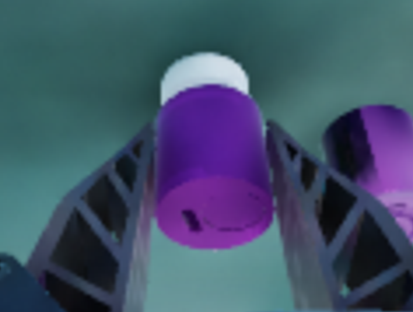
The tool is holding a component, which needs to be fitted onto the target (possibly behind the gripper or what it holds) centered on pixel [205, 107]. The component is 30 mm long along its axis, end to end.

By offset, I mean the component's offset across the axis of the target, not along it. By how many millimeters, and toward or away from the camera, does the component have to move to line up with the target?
2.5 mm toward the camera.
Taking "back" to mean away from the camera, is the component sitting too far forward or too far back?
too far back
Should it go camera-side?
Yes.
